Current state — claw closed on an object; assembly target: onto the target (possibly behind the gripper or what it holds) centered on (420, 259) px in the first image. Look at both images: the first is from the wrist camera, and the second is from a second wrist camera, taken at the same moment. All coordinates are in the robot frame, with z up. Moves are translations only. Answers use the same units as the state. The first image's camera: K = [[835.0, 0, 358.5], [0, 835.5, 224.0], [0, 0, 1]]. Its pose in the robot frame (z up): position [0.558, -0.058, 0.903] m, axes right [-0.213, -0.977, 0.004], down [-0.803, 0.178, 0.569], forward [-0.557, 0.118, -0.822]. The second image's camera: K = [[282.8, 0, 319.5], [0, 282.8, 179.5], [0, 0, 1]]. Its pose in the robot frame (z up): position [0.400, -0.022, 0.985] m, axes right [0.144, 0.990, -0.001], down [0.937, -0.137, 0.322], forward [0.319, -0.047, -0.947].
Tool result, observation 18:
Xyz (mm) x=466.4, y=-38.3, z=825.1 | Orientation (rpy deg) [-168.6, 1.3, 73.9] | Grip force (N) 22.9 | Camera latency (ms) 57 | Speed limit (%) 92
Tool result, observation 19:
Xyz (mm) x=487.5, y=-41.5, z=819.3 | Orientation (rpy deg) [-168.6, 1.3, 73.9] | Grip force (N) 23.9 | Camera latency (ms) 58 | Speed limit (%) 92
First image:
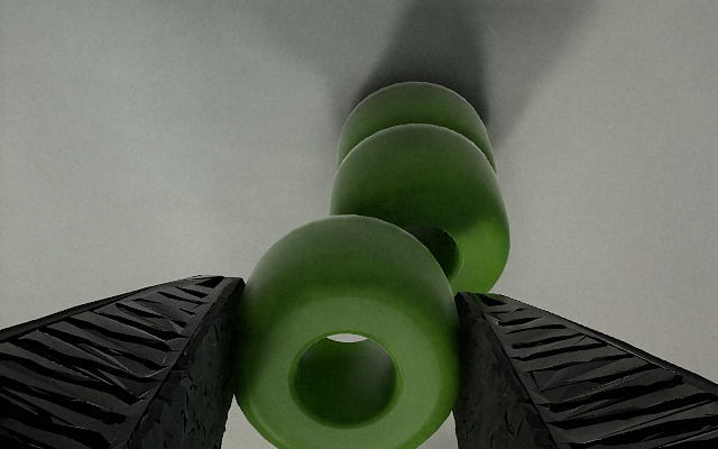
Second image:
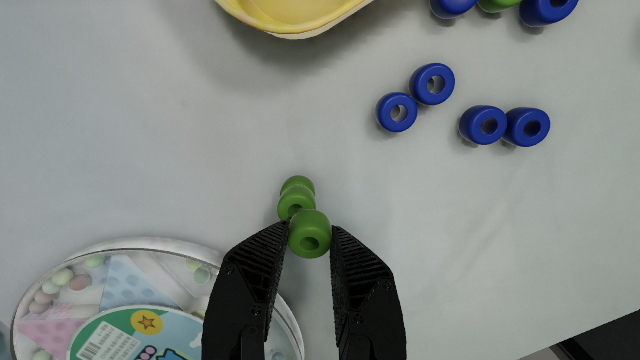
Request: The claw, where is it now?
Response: x=487.5, y=-41.5, z=819.3
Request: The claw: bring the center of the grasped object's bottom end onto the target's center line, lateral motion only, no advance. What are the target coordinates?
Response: x=483.2, y=-51.4, z=819.3
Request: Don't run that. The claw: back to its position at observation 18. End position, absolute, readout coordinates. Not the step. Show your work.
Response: Now at x=487.5, y=-41.5, z=819.3
Move by x=-21.1, y=3.2, z=5.8
x: 487.5 - 21.1 = 466.4
y: -41.5 + 3.2 = -38.3
z: 819.3 + 5.8 = 825.1
Answer: x=466.4, y=-38.3, z=825.1
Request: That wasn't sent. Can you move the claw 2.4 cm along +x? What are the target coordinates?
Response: x=511.5, y=-41.5, z=819.3
